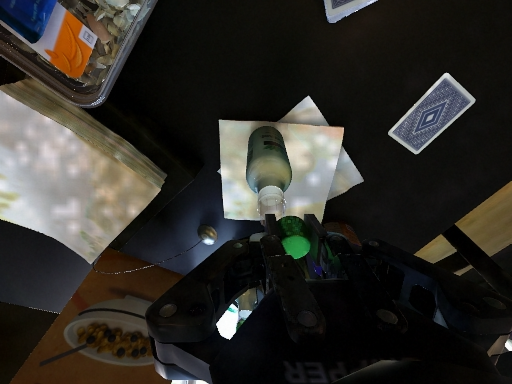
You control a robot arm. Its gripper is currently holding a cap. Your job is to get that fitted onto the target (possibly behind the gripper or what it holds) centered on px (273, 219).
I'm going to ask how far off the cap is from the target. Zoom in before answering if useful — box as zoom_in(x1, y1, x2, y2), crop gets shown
zoom_in(230, 160, 340, 270)
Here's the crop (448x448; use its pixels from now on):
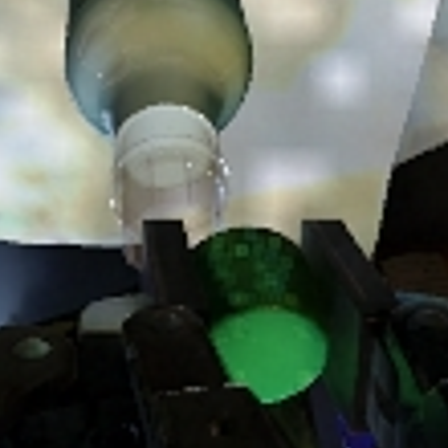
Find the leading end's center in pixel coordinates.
(239, 278)
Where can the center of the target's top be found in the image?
(175, 243)
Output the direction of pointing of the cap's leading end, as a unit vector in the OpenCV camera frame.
[-0.06, -0.53, 0.85]
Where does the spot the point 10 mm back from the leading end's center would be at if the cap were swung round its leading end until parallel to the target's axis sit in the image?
(246, 318)
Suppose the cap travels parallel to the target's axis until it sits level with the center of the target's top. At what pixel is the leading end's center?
(234, 247)
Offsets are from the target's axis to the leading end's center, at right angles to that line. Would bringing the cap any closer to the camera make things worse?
No
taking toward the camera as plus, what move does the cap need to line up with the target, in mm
+2.7 mm
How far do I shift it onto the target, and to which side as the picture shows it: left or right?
11.1 mm to the left
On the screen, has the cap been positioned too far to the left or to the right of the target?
It has been positioned too far to the right.
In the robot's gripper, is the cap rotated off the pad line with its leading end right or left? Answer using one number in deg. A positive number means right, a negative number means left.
-1
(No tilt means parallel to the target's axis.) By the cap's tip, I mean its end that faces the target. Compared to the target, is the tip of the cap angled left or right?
Left.
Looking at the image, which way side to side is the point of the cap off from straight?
Left
